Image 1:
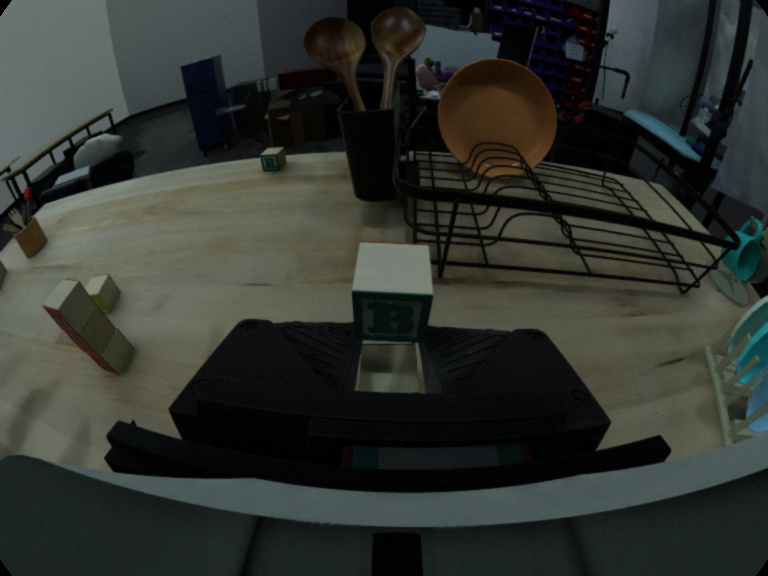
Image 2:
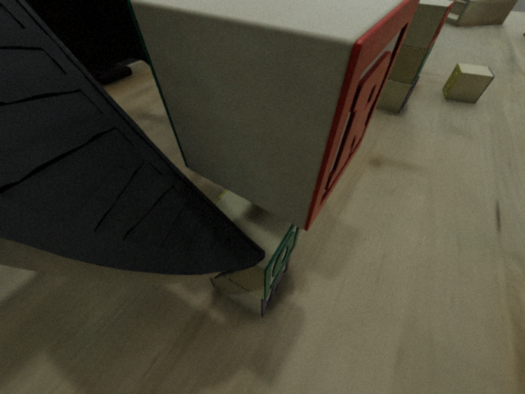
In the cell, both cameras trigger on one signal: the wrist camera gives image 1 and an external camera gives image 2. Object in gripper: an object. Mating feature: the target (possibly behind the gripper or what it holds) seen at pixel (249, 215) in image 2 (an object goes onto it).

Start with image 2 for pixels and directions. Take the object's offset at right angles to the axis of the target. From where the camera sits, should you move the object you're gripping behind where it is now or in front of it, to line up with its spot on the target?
Behind

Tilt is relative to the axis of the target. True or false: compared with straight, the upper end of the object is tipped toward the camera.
True

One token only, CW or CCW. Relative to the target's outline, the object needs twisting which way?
CCW

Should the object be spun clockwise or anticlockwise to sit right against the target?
anticlockwise

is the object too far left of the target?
no

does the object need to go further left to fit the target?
yes
